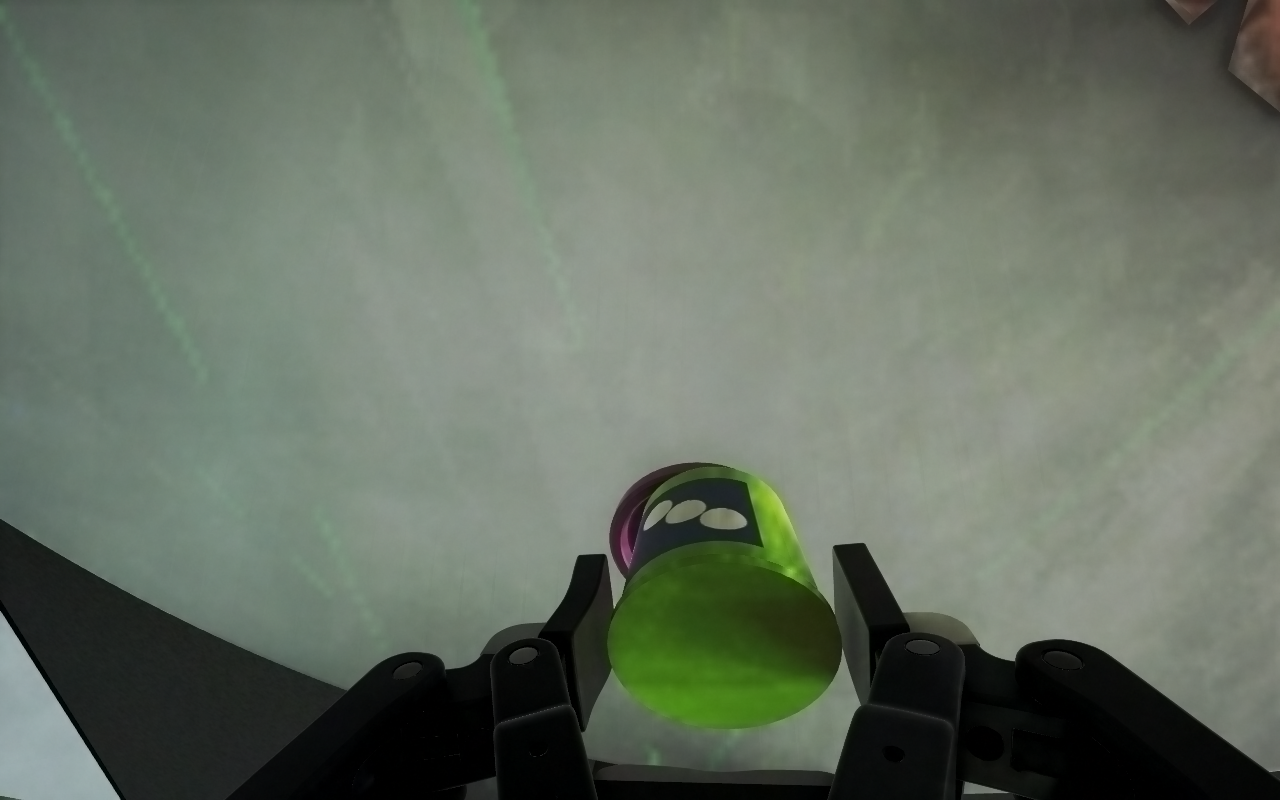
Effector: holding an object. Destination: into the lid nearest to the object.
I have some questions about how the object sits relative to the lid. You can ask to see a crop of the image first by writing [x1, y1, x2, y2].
[530, 320, 920, 710]
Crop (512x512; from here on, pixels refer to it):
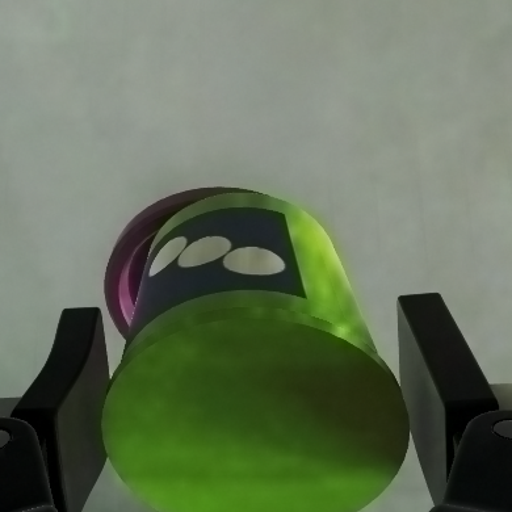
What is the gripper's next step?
Swing the object's back end 5° to the left and 2° away from the viewer, pivoting on its leading end. Shift the object 3.0 mm to the left and 11.5 mm away from the viewer. Then push it straight in.
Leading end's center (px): (240, 265)
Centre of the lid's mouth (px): (220, 300)
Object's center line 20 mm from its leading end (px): (241, 329)
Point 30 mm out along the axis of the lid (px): (203, 404)
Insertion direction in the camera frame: [0.18, -0.44, 0.88]
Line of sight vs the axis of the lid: 39°
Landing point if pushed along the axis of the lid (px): (241, 258)
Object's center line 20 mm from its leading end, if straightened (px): (231, 331)
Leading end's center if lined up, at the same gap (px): (219, 307)
